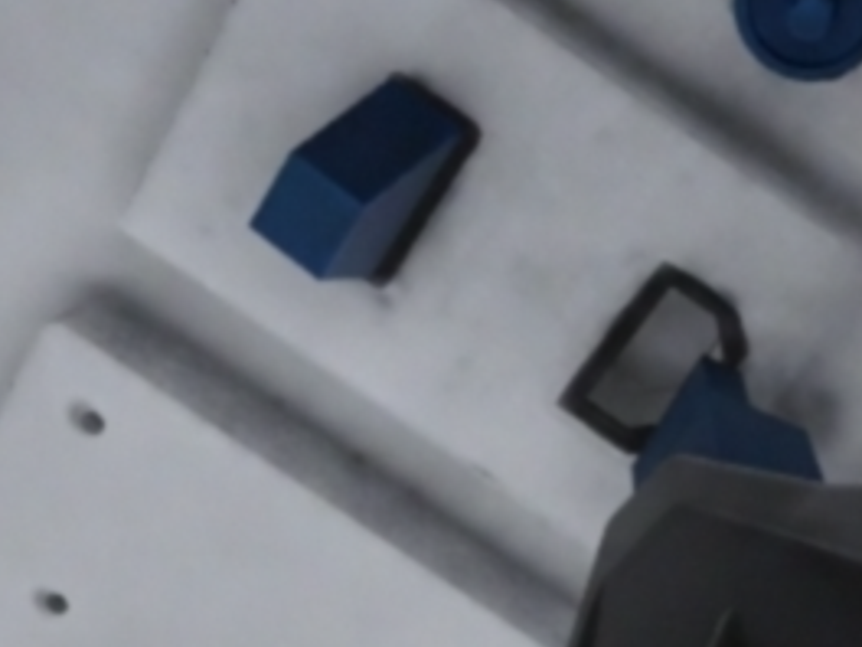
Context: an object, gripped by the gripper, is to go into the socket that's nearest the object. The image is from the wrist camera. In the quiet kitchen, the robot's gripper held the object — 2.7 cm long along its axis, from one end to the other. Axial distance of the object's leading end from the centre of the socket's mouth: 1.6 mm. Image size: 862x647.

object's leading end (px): (696, 424)
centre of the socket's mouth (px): (661, 368)
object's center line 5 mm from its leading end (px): (700, 450)
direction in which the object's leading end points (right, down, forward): [-0.07, -0.36, 0.93]
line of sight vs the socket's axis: 27.8 degrees
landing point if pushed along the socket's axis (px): (697, 417)
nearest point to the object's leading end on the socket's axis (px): (658, 374)

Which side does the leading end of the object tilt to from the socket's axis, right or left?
left

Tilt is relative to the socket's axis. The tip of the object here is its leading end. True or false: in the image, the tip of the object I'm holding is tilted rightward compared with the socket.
False

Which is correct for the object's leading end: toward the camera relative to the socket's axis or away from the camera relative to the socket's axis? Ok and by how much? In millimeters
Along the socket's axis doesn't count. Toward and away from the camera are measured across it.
away, 4.7 mm
